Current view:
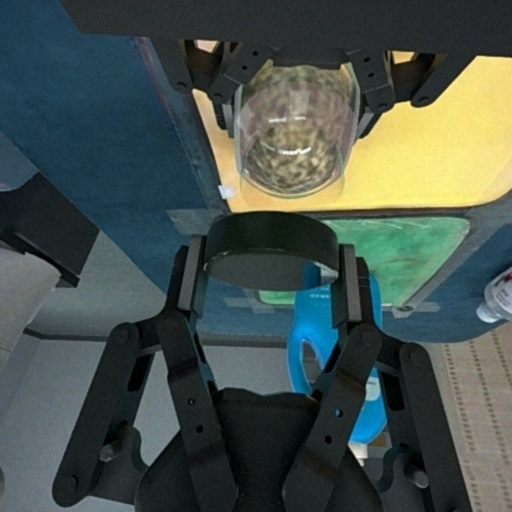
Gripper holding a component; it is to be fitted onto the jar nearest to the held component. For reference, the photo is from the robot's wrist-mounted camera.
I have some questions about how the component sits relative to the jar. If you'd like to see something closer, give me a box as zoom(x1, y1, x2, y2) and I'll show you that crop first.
zoom(150, 110, 360, 320)
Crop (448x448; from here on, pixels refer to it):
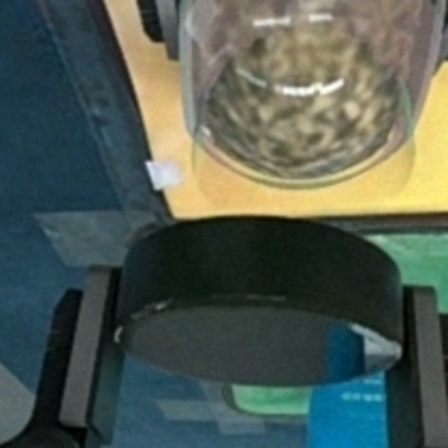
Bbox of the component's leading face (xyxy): [123, 212, 401, 326]

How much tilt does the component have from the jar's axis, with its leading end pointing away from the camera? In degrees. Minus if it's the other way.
-11

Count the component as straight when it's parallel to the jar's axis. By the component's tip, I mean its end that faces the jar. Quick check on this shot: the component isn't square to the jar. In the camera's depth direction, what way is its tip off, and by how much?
Toward the camera, 11°
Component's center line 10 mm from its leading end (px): (257, 321)
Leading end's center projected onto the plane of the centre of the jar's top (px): (267, 137)

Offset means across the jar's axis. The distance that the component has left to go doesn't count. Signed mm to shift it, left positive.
-9 mm
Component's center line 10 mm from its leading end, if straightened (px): (257, 317)
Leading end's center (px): (259, 281)
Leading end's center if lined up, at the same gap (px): (299, 284)
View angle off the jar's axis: 43°
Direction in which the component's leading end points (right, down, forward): [0.07, -0.93, 0.35]

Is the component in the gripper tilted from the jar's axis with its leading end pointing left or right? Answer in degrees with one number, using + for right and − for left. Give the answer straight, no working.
1

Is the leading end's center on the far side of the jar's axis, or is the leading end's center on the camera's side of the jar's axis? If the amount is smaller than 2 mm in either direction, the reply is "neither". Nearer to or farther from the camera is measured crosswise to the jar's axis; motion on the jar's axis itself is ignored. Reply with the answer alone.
neither

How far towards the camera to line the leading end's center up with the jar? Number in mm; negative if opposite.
-1
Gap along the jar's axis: 49 mm
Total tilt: 11°
